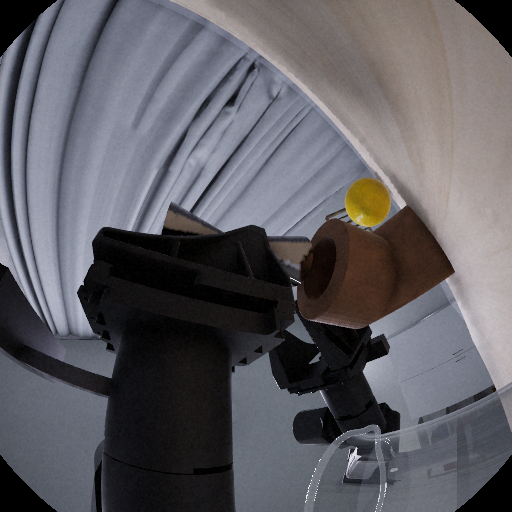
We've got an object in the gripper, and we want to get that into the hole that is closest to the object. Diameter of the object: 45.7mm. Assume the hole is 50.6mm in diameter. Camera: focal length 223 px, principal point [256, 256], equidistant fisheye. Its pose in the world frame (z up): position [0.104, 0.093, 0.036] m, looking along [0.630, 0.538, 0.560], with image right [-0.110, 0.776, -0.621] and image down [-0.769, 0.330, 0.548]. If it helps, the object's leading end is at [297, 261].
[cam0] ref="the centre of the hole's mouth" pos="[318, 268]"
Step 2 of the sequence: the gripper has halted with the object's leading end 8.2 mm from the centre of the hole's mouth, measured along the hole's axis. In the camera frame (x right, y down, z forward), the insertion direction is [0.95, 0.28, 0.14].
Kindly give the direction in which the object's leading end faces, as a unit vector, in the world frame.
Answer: [-0.04, 0.97, -0.23]
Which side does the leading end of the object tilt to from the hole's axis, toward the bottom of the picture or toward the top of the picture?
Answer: up
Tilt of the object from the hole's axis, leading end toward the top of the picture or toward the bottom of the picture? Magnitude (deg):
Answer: up, 2°
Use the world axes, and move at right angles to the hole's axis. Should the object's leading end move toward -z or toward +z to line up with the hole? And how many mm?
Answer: -z, 17.1 mm
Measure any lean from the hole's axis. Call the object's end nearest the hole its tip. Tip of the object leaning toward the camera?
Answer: No
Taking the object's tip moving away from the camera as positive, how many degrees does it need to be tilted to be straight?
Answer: -13°
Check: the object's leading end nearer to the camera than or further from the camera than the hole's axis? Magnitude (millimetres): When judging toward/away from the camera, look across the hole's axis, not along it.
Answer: further, 29.2 mm
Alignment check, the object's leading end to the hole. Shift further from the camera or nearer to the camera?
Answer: nearer
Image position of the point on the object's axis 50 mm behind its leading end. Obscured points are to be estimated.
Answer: [244, 247]
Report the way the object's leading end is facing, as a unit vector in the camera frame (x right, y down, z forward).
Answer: [0.90, 0.23, 0.37]
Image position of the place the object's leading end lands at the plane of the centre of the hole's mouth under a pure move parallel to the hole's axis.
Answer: [305, 263]
